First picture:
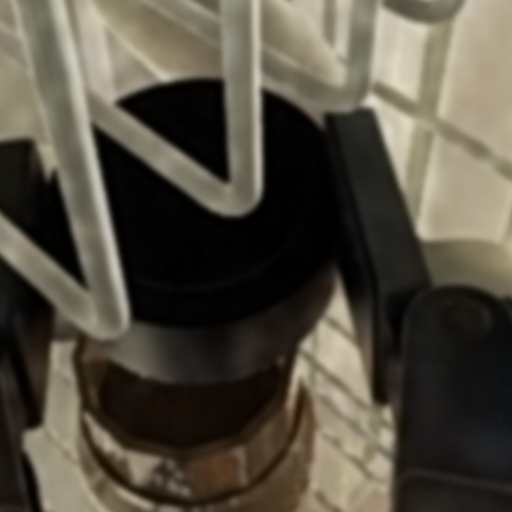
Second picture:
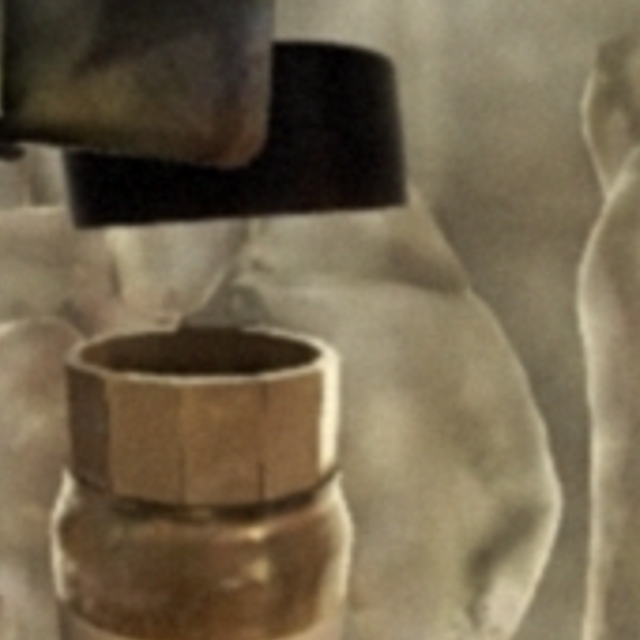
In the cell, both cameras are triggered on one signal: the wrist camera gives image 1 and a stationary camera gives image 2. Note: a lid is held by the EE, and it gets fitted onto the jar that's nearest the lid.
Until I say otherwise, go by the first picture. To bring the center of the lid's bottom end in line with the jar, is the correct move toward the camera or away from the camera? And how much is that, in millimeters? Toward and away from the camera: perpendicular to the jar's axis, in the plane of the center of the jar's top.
toward, 5.6 mm

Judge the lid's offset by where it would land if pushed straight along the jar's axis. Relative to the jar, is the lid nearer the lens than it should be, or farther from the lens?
Farther

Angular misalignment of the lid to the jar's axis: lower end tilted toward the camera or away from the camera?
away

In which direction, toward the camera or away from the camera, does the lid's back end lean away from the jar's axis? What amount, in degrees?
toward, 4°
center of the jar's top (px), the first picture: (183, 351)
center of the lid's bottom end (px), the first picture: (199, 254)
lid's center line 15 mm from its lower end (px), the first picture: (192, 201)
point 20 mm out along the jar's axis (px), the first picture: (172, 285)
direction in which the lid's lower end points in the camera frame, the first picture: [0.11, 0.64, 0.76]
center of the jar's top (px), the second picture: (200, 348)
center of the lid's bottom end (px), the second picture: (239, 212)
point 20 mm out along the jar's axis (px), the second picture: (195, 206)
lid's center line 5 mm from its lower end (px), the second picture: (234, 174)
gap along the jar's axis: 19.3 mm
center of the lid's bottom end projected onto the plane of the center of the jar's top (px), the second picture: (241, 355)
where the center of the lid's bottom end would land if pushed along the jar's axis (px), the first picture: (207, 319)
